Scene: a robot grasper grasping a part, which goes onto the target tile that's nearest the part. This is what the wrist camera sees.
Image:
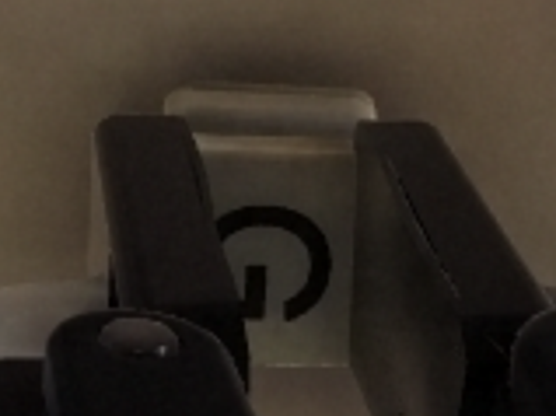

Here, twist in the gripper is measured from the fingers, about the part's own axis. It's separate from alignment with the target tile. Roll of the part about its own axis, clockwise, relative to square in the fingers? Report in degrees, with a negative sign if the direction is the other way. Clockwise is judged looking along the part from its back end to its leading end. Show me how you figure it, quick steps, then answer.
Across its leading end, its midline runs from (138, 236) to (357, 243)
Square in the fingers, that would run from (138, 238) to (357, 240)
So it's rolled about 1° clockwise
=> 1

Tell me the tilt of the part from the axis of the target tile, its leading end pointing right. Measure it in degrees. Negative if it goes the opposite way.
-5

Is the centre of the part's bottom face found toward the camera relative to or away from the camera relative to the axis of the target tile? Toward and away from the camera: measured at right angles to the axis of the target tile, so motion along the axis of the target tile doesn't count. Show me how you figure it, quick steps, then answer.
Leading end at (248, 239), target tile at (266, 211)
Gap along the axis ≈ 7.9 mm
Pushed straight on, it lands at (240, 199)
Its miss has a component of 16.4 px toward the camera
Scale that way ≈ 10.01 px/mm
Offset = 16.4 / 10.01 = 1.6 mm
=> Toward

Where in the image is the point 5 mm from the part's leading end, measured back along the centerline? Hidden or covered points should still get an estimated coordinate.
(257, 262)

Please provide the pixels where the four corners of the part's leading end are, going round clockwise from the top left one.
(143, 131), (364, 137), (350, 346), (133, 340)

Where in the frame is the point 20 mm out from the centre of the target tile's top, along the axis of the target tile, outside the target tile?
(291, 322)

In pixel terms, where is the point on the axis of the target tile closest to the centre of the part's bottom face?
(275, 252)
